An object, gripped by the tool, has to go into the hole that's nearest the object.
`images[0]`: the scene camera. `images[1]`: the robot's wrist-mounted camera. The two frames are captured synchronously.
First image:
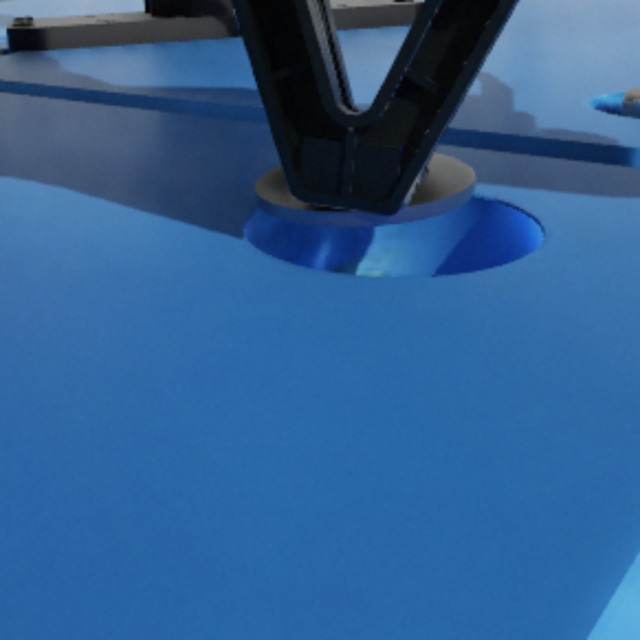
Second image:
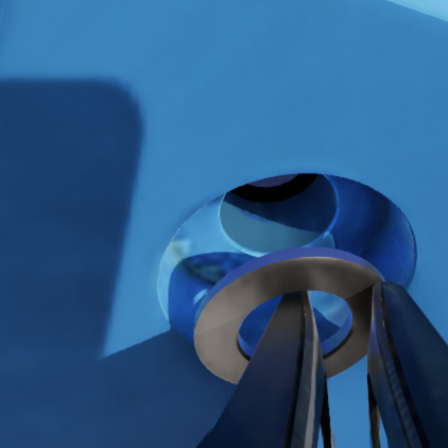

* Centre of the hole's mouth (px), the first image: [389, 223]
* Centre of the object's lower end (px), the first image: [363, 193]
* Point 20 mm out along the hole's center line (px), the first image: [390, 80]
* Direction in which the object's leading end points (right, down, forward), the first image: [0.11, 0.96, 0.26]
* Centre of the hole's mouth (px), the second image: [291, 277]
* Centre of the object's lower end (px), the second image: [293, 315]
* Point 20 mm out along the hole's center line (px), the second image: [312, 395]
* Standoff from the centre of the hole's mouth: 4.2 mm
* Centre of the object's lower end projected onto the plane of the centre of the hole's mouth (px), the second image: [290, 294]
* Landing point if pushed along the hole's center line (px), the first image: [363, 221]

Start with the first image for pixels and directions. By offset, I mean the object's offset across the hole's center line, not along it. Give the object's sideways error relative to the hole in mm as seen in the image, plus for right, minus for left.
-3.6 mm

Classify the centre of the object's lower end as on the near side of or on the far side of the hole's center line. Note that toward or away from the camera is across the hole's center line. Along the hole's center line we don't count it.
Far side

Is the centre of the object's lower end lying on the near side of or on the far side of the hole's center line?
Far side

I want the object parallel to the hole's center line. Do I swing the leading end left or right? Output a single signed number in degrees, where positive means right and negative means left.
-3
